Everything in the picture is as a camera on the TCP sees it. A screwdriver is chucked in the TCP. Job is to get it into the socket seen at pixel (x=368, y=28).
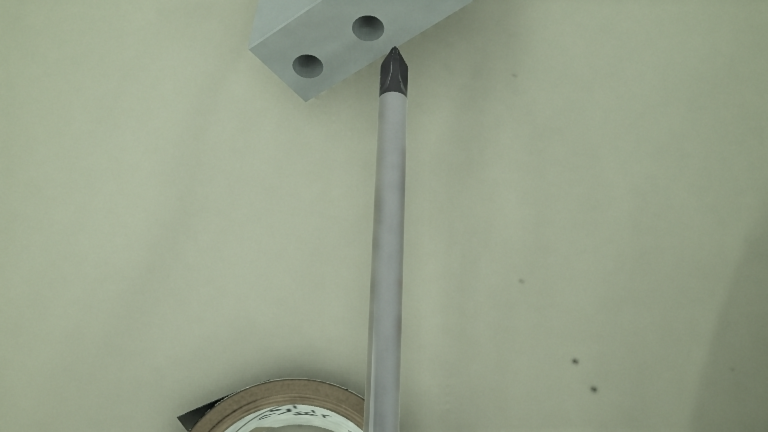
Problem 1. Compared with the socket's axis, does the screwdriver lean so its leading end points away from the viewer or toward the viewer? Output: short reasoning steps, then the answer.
If it were straight, the screwdriver would be seen about 37° from end-on
It's seen about 49° from end-on
Its back end leans 49 - 37 = 12° away from the viewer, so its leading end points toward the viewer
=> toward
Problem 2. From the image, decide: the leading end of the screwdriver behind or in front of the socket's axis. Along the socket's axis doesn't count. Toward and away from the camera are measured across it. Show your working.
Leading end at (394, 48), socket at (368, 28)
Gap along the axis ≈ 8.8 mm
Pushed straight in, it lands at (396, 18)
Its miss has a component of 12.5 px toward the viewer
Scale that way ≈ 4.52 px/mm
Offset = 12.5 / 4.52 = 2.8 mm
=> in front
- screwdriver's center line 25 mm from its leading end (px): (389, 166)
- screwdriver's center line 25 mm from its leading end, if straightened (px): (389, 146)
